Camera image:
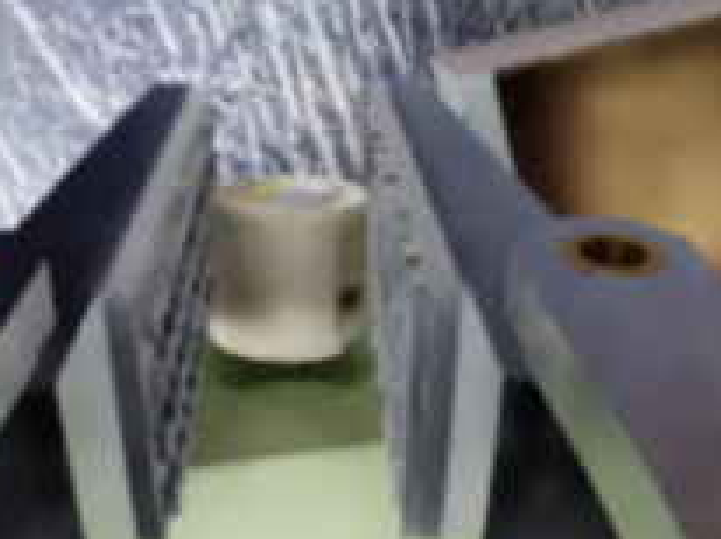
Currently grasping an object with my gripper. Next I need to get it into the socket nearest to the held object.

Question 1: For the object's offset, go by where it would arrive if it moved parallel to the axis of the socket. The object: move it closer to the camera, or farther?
Farther

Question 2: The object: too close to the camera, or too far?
Too close

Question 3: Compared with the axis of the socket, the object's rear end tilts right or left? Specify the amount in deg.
Right, 1 deg
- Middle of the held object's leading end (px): (289, 331)
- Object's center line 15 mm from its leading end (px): (288, 206)
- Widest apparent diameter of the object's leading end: 164 px
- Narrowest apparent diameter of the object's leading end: 63 px
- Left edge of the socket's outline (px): (197, 356)
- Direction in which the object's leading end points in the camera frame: [0.00, 0.96, 0.29]
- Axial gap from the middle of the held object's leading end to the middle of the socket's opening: 5.5 mm
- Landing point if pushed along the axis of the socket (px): (290, 373)
